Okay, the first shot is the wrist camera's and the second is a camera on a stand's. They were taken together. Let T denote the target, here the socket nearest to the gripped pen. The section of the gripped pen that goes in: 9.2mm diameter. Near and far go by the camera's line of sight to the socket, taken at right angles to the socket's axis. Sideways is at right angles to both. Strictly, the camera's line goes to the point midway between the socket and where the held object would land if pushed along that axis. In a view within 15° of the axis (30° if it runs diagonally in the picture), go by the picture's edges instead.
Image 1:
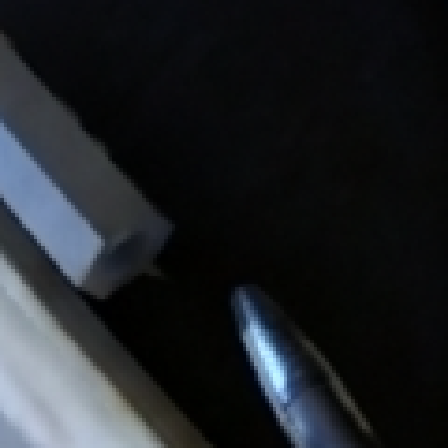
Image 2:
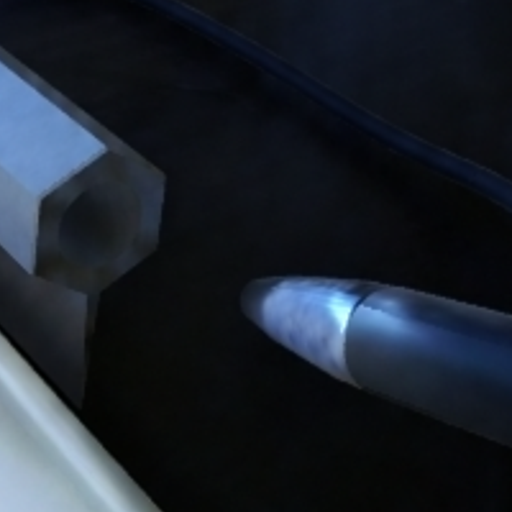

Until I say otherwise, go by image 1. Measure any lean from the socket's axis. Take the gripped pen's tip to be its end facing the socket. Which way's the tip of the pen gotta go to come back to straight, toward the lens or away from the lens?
Toward
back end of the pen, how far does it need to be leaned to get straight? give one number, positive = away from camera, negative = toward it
+21°
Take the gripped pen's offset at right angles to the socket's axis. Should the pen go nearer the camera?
Yes
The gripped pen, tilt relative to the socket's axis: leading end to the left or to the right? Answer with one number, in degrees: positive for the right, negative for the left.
+9
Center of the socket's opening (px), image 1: (127, 256)
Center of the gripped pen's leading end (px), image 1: (245, 295)
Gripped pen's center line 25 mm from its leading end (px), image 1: (326, 427)
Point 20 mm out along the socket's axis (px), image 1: (217, 357)
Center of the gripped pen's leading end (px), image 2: (258, 299)
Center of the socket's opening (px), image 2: (100, 225)
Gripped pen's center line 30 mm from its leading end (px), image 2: (450, 361)
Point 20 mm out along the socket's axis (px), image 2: (213, 324)
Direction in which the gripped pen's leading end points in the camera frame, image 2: [-0.42, -0.10, 0.90]
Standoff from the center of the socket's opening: 16.0 mm
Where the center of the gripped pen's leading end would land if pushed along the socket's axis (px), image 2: (168, 225)
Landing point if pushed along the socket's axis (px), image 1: (174, 216)
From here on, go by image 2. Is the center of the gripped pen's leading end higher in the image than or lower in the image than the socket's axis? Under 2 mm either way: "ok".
Higher
